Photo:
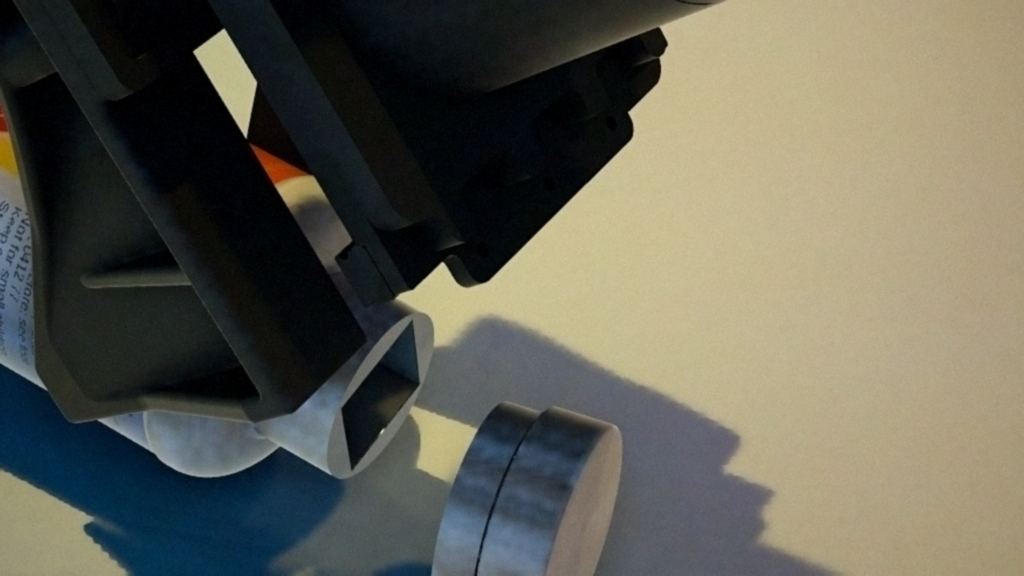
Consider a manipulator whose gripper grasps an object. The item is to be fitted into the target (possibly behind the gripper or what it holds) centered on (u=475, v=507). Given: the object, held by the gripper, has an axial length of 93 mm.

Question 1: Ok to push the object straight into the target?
No. Tilt the object's tail end 11° down in the image and 4° towards the camera, pivoting on its leading end. Move the object 12.9 mm down in the image and 9.7 mm towards the camera. Then push it straight in.
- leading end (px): [381, 396]
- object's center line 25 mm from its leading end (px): [264, 331]
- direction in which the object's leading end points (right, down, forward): [0.84, 0.44, -0.33]
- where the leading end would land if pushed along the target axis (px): [512, 437]
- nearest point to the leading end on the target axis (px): [341, 463]
